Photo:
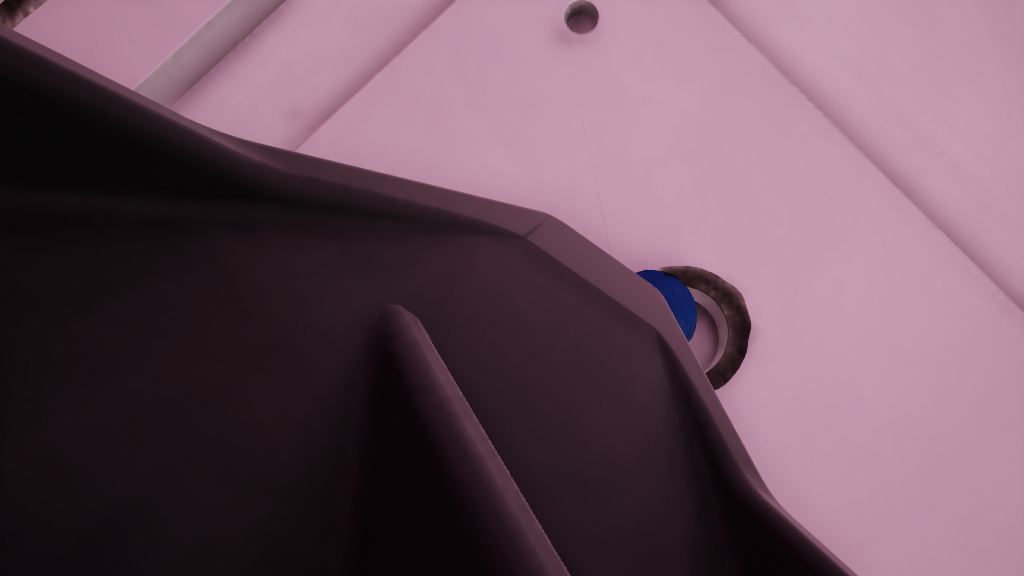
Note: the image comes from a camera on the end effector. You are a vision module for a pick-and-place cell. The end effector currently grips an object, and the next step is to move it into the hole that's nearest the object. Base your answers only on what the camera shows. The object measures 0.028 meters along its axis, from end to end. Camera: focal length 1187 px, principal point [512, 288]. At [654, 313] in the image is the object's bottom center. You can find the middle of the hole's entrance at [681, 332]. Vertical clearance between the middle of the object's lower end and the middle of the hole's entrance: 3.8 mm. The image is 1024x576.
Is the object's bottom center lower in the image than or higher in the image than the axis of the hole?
higher
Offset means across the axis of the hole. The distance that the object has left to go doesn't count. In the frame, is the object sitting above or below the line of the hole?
Above
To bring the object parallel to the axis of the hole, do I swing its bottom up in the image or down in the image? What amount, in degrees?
Unclear from this view: somewhere between 11.0° up and 18.0° down. I'd look again from closer, or from another side.
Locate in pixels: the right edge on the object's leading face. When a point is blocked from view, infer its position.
[698, 315]
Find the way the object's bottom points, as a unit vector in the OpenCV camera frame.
[0.46, -0.12, 0.88]
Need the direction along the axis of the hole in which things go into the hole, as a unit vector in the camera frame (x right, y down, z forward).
[0.07, 0.11, 0.99]
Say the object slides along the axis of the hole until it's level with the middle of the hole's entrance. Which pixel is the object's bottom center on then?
[653, 317]
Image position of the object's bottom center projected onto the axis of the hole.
[684, 329]
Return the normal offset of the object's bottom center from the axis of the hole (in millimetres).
3.0
